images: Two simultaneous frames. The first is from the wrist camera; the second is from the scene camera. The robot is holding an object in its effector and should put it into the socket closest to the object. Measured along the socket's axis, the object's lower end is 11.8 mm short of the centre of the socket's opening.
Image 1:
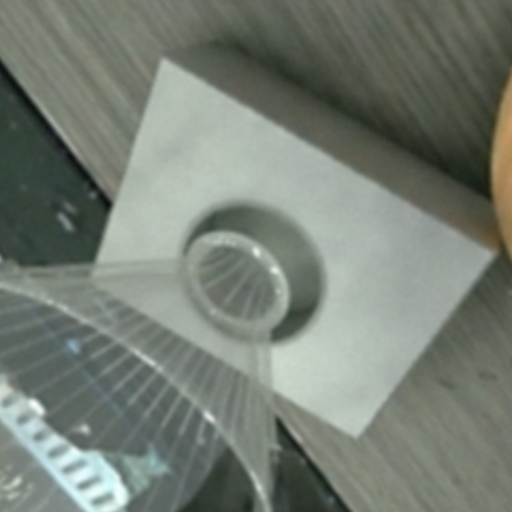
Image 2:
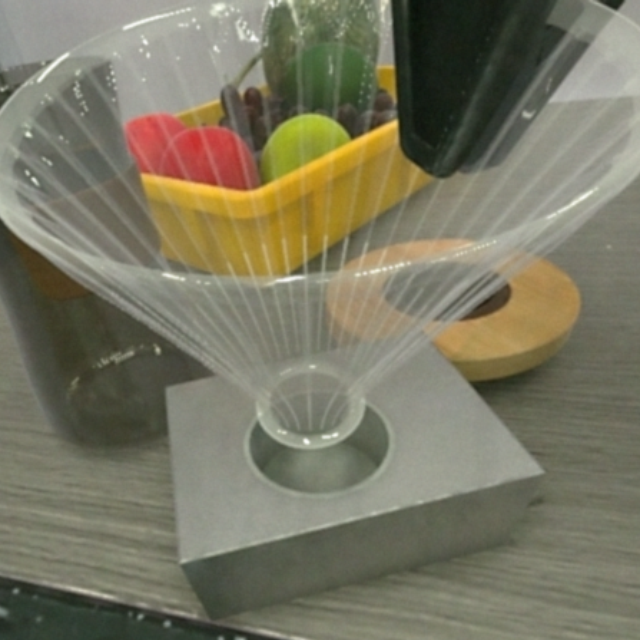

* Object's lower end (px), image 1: (237, 282)
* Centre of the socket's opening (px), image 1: (249, 278)
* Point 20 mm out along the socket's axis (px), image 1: (226, 304)
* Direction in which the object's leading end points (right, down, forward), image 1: [0.39, -0.61, 0.69]
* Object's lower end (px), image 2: (309, 404)
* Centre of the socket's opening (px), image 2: (317, 437)
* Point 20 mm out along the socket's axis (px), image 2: (315, 390)
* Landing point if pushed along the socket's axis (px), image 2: (311, 431)
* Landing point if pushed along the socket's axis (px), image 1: (250, 267)

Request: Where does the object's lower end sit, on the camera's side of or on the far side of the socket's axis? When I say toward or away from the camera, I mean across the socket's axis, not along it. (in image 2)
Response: Far side

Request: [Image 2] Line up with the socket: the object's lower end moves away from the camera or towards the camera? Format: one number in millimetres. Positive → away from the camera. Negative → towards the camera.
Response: -3

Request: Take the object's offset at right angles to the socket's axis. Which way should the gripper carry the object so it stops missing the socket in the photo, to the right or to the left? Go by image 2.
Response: It should carry it to the right.

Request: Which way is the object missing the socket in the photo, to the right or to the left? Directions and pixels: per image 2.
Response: It's missing it to the left.

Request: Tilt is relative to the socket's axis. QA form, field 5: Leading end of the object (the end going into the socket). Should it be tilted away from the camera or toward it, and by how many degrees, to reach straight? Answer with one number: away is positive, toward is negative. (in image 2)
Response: -11°

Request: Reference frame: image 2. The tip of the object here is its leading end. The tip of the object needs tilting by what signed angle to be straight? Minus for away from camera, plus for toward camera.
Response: +11°
